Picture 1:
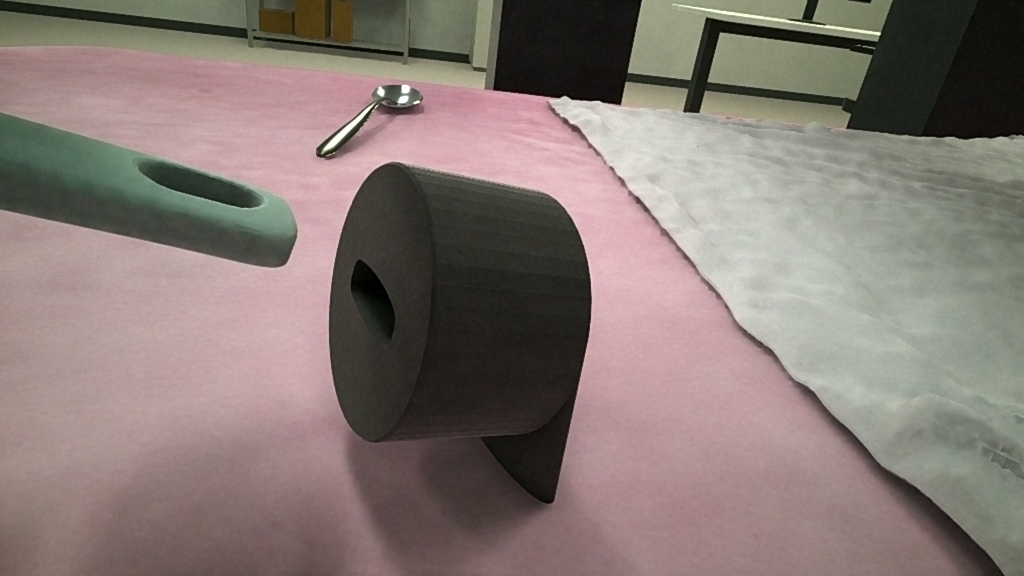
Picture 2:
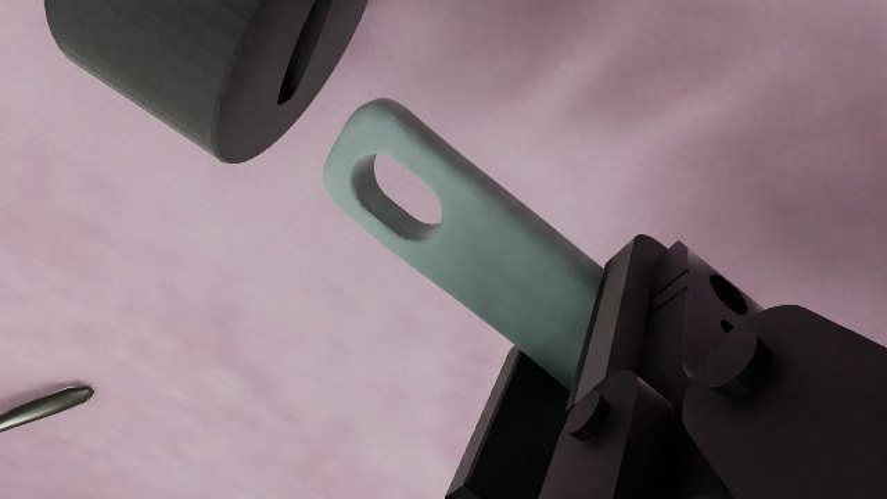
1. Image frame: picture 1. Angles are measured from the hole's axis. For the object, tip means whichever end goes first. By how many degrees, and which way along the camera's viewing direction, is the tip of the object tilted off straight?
4° away from the camera
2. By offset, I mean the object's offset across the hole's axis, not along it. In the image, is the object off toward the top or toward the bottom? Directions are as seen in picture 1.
Top
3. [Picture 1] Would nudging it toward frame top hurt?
Yes
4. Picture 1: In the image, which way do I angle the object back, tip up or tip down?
Tip up
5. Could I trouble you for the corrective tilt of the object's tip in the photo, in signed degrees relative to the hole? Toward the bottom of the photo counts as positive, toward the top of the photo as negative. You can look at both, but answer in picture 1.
-8°
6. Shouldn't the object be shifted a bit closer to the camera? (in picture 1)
Yes
